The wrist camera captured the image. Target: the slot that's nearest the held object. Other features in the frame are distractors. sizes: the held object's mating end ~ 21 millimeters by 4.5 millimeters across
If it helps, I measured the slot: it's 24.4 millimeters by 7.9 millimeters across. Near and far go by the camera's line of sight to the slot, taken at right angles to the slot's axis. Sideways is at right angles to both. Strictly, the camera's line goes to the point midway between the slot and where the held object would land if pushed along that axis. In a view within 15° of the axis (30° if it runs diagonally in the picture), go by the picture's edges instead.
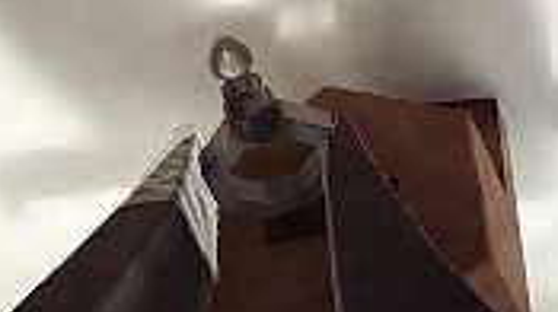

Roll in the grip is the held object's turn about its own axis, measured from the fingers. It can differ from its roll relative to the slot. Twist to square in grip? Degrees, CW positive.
+13°
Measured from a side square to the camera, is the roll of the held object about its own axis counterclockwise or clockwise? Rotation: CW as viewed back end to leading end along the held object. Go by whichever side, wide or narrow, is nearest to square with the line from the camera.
Clockwise
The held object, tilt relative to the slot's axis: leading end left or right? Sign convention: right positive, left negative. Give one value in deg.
-9
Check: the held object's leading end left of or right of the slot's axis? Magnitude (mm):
Left, 4.3 mm
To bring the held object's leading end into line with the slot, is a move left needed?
No
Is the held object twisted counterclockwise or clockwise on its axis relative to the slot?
Counterclockwise
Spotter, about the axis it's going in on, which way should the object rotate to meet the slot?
Clockwise
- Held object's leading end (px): [289, 200]
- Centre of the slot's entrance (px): [330, 212]
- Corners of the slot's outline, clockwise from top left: [264, 208], [398, 176], [401, 216], [263, 247]
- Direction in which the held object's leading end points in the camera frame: [0.26, 0.67, 0.70]
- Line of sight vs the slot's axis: 39°
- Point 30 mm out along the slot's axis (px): [253, 103]
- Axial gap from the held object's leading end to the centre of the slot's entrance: 7.3 mm
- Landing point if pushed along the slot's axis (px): [306, 223]
